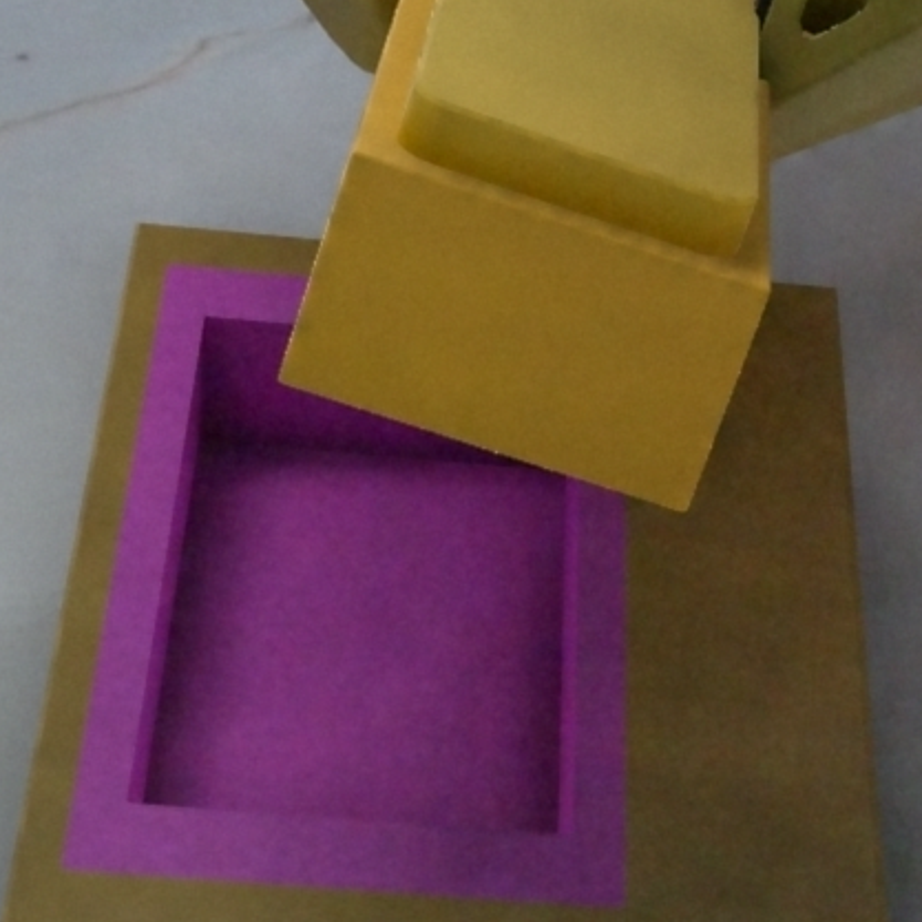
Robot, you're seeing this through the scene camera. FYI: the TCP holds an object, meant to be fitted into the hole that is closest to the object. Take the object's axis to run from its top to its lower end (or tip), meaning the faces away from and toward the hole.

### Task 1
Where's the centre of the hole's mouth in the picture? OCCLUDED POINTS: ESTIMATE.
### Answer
(374, 555)
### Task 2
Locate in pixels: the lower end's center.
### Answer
(510, 294)
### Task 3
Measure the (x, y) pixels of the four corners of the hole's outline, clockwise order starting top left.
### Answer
(204, 315), (581, 349), (572, 835), (125, 803)
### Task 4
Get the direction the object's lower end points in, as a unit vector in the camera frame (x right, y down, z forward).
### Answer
[-0.35, 0.86, 0.37]
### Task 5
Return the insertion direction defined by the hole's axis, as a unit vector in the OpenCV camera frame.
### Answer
[-0.15, 0.79, 0.59]
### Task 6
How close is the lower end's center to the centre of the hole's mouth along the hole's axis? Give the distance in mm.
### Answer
26 mm
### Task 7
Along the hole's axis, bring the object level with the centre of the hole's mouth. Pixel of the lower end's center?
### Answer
(483, 545)
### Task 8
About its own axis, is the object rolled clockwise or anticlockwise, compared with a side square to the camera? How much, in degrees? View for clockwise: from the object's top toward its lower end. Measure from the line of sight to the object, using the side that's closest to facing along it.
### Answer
anticlockwise, 3 degrees
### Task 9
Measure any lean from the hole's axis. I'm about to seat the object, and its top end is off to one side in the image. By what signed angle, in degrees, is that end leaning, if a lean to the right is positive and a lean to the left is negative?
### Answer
12°
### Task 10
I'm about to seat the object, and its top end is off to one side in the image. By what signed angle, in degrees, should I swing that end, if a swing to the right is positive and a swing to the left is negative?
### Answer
-12°
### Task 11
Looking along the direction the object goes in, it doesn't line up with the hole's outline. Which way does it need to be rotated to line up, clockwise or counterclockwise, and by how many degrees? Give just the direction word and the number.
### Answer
counterclockwise 5
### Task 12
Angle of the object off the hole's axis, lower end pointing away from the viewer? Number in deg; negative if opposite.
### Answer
-12
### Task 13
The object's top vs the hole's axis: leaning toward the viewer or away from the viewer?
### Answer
away
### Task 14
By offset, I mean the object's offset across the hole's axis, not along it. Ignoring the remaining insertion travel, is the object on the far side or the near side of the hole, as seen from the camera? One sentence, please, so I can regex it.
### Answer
It is on the far side.
